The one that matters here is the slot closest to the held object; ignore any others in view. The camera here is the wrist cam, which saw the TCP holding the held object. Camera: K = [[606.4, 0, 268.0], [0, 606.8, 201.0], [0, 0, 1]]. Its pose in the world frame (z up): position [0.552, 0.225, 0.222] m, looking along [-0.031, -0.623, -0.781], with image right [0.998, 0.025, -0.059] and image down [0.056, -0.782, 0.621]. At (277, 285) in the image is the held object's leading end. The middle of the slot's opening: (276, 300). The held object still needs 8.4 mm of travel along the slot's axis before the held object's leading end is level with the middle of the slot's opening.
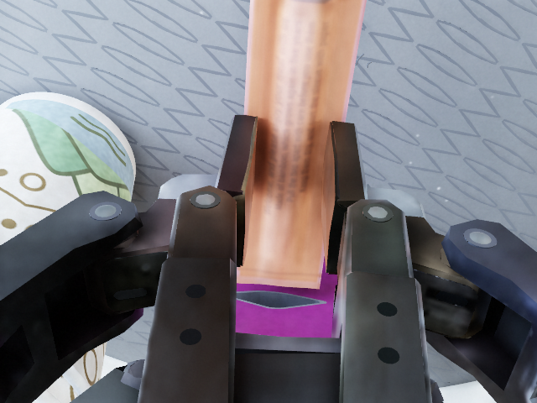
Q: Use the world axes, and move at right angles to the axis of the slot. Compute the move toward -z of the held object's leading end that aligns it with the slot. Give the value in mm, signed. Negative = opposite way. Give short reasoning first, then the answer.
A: Move to the right ≈ 0.1 mm, along [1.00, -0.04, 0.03]
Move further from the camera ≈ 1.6 mm, along [0.03, 0.00, -1.00]
z: 0.1 × 0.03 + 1.6 × -1.0 = -1.6 mm
Final answer: +1.6

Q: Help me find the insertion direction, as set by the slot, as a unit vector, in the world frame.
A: [-0.04, -1.00, 0.00]

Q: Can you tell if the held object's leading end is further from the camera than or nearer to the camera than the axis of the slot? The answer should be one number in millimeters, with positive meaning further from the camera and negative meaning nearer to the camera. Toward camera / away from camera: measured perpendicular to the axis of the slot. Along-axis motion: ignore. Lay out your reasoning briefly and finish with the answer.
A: Leading end at (277, 285), slot at (276, 300)
Gap along the axis ≈ 8.4 mm
Pushed straight in, it lands at (275, 303)
Its miss has a component of 3.7 px nearer to the camera
Scale that way ≈ 2.33 px/mm
Offset = 3.7 / 2.33 = 1.6 mm
Final answer: -1.6

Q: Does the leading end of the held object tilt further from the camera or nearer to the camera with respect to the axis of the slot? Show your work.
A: Leading end at (277, 285)
50 mm back along its center line: (291, 149)
If it were straight, that would be at (291, 153)
The difference has a component of 3.7 px further from the camera
At about 2.12 px/mm, that's 3.7 / 2.12 = 1.7 mm
Its rear end leans asin(1.7 / 50) = 2° that way, so its leading end points nearer to the camera
Final answer: nearer

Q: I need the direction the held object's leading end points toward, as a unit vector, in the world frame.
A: [-0.04, -1.00, 0.04]

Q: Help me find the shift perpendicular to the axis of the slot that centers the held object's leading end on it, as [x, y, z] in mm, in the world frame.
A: [0.2, 0.0, -1.6]

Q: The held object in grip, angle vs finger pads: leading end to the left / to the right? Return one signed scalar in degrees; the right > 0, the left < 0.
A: 0

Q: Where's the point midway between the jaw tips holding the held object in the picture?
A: (292, 148)

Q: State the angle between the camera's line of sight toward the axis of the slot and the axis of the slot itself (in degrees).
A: 42°
